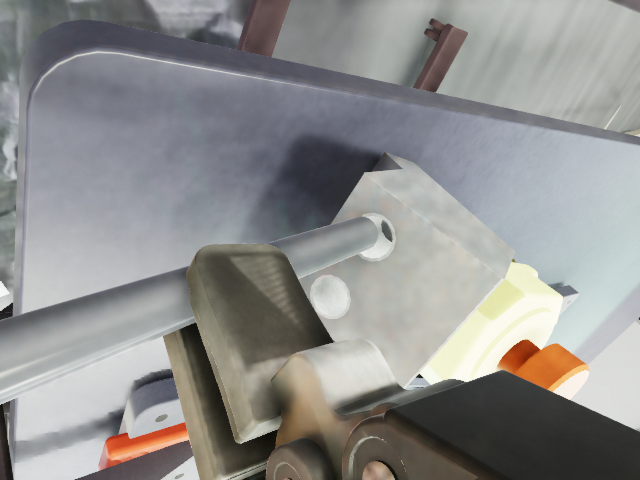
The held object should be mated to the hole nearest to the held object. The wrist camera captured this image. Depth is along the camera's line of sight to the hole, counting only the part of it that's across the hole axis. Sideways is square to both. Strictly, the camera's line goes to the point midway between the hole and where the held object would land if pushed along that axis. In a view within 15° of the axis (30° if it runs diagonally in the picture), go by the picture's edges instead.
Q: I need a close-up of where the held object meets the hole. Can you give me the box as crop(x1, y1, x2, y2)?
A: crop(310, 160, 440, 290)
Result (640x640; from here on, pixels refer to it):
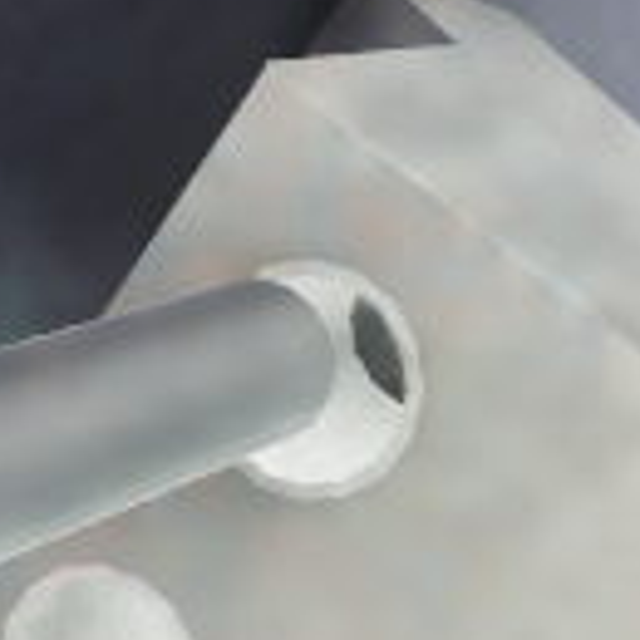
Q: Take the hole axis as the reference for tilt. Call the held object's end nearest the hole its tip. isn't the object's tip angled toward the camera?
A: yes
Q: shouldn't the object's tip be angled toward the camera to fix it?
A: no
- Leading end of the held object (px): (274, 357)
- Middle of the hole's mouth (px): (307, 381)
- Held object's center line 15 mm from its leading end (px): (156, 400)
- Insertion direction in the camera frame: [0.45, -0.16, 0.88]
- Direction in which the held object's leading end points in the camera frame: [0.56, -0.19, 0.80]
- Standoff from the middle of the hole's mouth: 0.50 cm
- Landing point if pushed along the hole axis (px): (301, 346)
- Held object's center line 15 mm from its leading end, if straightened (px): (185, 394)
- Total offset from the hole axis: 0.24 cm
